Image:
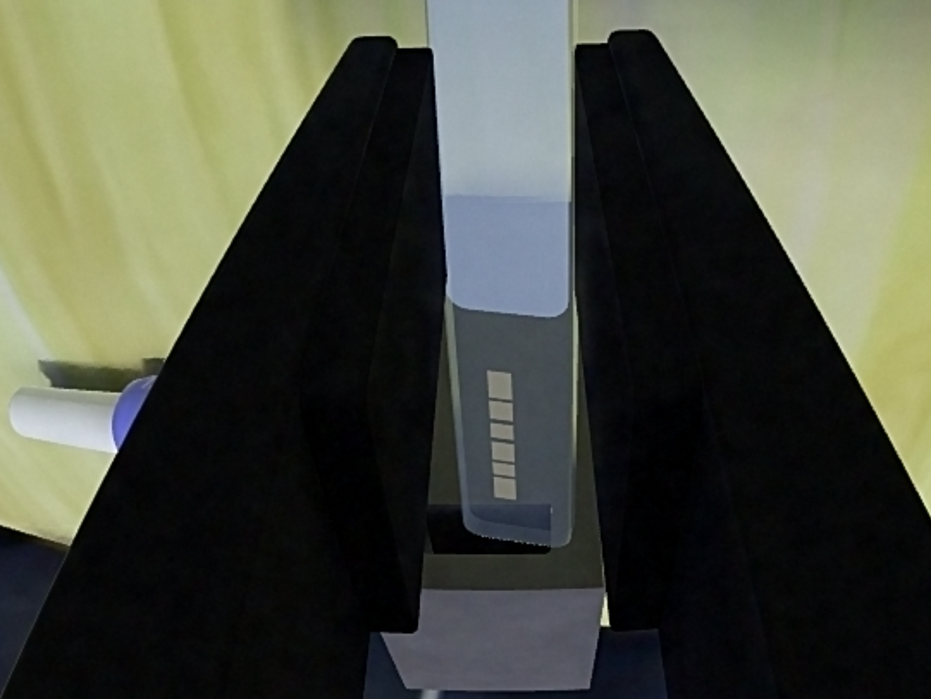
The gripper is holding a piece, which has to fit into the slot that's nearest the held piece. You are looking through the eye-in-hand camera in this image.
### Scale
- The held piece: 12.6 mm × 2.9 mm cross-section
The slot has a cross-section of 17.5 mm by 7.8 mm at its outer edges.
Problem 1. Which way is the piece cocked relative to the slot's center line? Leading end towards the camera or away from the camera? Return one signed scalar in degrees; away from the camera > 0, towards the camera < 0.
-15.0
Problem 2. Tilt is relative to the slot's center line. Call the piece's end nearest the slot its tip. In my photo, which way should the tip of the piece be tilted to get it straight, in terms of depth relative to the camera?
Away from the camera
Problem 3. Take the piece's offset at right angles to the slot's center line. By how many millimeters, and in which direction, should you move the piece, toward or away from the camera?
8 mm away from the camera
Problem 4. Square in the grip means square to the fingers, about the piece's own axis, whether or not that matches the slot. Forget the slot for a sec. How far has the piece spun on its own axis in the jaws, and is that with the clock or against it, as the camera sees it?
13.5 degrees with the clock
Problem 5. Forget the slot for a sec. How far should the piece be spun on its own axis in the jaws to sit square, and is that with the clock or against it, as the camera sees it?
13.5 degrees against the clock
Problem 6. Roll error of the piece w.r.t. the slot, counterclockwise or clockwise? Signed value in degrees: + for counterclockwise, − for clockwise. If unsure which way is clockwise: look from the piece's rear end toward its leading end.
-12.8
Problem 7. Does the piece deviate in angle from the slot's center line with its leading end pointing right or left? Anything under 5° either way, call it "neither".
neither
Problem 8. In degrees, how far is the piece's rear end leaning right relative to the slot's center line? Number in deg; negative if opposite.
0.9
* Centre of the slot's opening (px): (485, 529)
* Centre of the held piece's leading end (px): (519, 534)
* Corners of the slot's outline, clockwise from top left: (422, 503), (551, 503), (552, 553), (418, 553)
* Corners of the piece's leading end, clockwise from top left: (470, 518), (573, 533), (569, 550), (464, 535)
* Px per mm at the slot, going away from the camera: 6.4
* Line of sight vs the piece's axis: 42.5°
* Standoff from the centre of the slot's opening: 12 mm
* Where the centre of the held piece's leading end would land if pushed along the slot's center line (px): (520, 576)
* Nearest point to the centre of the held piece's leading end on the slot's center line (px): (480, 484)
